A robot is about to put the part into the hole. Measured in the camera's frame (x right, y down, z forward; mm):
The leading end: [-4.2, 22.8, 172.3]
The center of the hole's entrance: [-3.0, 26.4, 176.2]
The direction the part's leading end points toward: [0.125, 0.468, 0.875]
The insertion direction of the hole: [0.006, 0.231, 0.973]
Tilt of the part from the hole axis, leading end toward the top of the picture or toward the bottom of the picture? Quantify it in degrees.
down, 15 degrees

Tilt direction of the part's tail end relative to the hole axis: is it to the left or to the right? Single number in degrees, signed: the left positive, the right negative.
7

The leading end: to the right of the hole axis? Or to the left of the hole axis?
left

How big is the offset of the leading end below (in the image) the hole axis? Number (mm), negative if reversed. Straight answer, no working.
-2.5
